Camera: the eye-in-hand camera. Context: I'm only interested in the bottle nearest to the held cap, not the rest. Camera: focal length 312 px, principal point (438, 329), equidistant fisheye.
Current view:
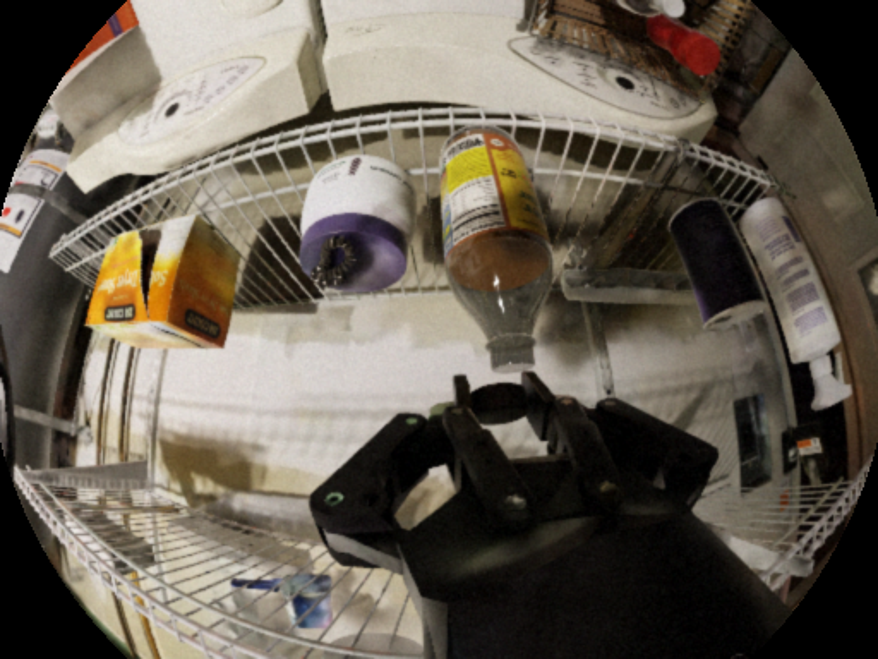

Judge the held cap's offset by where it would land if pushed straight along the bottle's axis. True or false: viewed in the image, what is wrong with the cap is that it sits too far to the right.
False
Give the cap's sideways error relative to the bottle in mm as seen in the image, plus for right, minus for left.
-9.7 mm
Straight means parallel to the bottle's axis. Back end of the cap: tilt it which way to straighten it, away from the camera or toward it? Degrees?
Away from the camera, 12°
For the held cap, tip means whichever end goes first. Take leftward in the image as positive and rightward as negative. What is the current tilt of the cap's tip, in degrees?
4°
